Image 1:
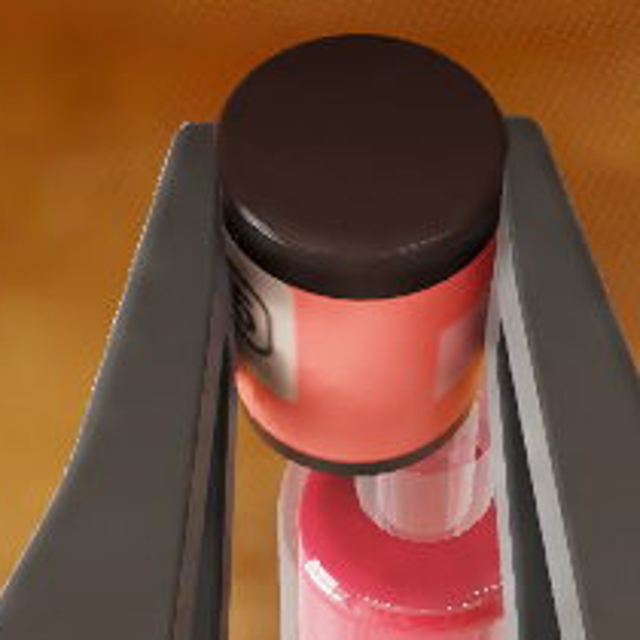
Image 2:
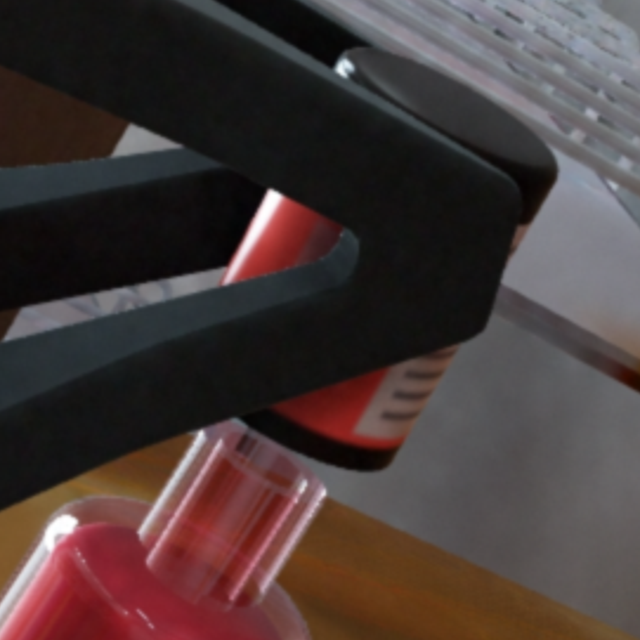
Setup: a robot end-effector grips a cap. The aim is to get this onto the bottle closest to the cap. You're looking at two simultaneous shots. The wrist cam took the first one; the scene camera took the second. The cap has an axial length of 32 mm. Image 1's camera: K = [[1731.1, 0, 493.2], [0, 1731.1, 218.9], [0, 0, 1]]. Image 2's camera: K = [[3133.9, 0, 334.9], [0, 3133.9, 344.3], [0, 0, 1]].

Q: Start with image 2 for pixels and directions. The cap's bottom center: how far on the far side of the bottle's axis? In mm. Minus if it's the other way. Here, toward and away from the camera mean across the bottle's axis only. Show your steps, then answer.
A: Image 2: bottom at (288, 404), bottle at (264, 460)
Image 1: bottom at (356, 368), bottle at (427, 412)
Let g be the gap along the axis, d the offset away from image 2's camera, and s the offset to the right in image 2
s ≈ -0.9 mm
In image 2 it looks 5.5 mm out along the axis: 0.95 g + 0.3 d = 5.5
In image 1 it looks -6.4 mm across the axis (right is positive): -0.92 d + 0.39 s = -6.4
Solving: g = 3.7 mm, d = 6.6 mm
=> +6.6

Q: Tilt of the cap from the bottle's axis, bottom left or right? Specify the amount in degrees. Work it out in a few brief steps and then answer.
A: Bottom at (288, 404)
30 mm back along its center line: (445, 123)
If it were straight, that would be at (460, 129)
The difference has a component of 15.9 px left
At about 11.27 px/mm, that's 15.9 / 11.27 = 1.4 mm
Its tail end leans asin(1.4 / 30) = 3° that way, so its bottom points right
=> right, 3°

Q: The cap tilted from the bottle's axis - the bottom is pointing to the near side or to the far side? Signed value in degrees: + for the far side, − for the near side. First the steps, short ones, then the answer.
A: If it were straight, the cap would be seen about 74° from end-on
It's seen about 71° from end-on
Its tail end leans 74 - 71 = 3° to the near side, so its bottom points to the far side
=> +3
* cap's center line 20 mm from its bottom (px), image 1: (360, 231)
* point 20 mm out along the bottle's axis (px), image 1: (434, 270)
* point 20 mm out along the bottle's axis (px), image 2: (379, 276)
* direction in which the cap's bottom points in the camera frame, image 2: [-0.47, 0.83, 0.30]
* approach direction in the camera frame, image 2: [-0.51, 0.82, 0.26]
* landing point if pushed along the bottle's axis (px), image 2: (267, 437)
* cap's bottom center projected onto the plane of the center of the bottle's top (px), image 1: (357, 392)
